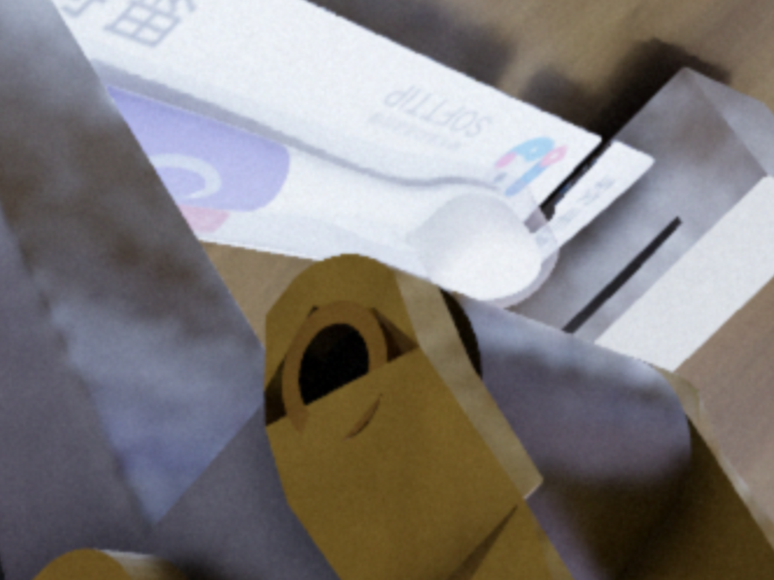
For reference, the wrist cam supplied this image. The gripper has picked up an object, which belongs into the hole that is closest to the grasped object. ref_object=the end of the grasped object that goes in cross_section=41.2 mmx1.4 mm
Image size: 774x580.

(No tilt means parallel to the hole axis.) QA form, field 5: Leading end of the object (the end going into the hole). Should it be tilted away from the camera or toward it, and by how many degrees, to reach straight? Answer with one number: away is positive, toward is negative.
-9°
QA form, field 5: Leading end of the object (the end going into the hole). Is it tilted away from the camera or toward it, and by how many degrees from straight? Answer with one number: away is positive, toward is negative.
9°
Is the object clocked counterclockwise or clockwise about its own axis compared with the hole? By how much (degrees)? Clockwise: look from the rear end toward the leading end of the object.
1° clockwise
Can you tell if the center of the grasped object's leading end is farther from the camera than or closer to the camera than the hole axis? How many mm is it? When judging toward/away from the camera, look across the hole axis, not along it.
7 mm farther
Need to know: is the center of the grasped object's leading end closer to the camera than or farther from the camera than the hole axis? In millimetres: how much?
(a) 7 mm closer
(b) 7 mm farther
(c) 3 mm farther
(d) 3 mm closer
b
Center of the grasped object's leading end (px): (583, 224)
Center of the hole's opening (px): (609, 290)
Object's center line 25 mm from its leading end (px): (530, 207)
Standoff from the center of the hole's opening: 3 mm
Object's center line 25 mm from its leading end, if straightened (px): (513, 205)
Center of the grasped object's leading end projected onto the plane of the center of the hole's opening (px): (592, 226)
